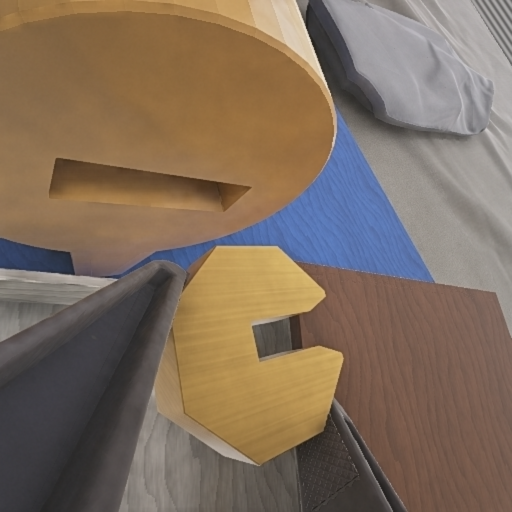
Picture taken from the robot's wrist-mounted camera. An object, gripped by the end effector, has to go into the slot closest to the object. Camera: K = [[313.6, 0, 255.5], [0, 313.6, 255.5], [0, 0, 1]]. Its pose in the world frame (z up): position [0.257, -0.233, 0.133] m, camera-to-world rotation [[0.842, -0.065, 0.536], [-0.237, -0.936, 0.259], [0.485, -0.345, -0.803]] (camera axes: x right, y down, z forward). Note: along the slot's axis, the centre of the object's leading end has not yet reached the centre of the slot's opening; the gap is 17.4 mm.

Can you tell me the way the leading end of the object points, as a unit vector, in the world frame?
[0.02, 1.00, 0.01]
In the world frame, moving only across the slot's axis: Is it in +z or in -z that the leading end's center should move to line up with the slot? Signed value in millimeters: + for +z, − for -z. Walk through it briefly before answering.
Move right ≈ -14.3 mm, along [0.91, 0.00, 0.41]
Move away from the camera ≈ -6.9 mm, along [0.41, 0.00, -0.91]
z: -14.3 × 0.41 + -6.9 × -0.91 = 0.4 mm
So: 0.4
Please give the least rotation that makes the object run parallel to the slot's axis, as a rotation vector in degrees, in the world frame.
[0, 0, 1]
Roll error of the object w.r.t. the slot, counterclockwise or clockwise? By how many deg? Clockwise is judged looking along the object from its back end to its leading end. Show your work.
Across its leading end, its midline runs from (196, 255) to (266, 254)
Matched to the slot, that would run from (197, 255) to (265, 255)
So it's rolled about 2° counterclockwise
So: Counterclockwise, 2 degrees
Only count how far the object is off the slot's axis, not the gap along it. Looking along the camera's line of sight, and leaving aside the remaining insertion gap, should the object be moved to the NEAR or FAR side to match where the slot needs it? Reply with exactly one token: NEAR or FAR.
NEAR
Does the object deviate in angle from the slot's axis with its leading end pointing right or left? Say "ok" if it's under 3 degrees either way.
ok
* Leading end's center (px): (234, 255)
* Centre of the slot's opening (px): (161, 191)
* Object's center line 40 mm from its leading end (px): (270, 423)
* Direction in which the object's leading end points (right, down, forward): [-0.22, -0.94, 0.26]
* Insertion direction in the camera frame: [-0.24, -0.94, 0.26]
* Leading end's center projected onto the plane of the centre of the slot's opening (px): (220, 195)
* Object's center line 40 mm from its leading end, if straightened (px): (273, 422)
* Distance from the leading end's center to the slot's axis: 15.9 mm
